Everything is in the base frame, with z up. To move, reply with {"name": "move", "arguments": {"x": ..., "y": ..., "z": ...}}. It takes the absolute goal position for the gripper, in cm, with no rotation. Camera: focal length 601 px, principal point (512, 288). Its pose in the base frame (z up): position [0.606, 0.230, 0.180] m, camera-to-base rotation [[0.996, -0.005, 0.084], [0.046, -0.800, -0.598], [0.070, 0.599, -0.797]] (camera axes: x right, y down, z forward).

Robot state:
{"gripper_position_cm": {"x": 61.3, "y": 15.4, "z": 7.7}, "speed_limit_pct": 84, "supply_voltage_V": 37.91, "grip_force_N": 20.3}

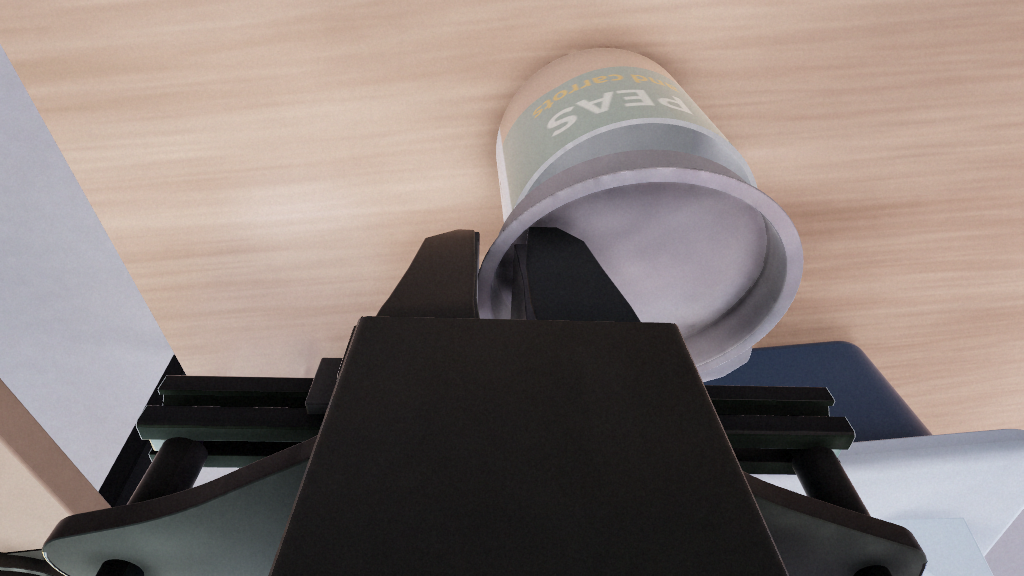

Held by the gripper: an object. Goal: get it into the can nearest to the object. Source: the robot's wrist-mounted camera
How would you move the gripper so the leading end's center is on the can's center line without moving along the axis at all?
{"name": "move", "arguments": {"x": 61.9, "y": 14.9, "z": 7.7}}

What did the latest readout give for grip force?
20.3 N
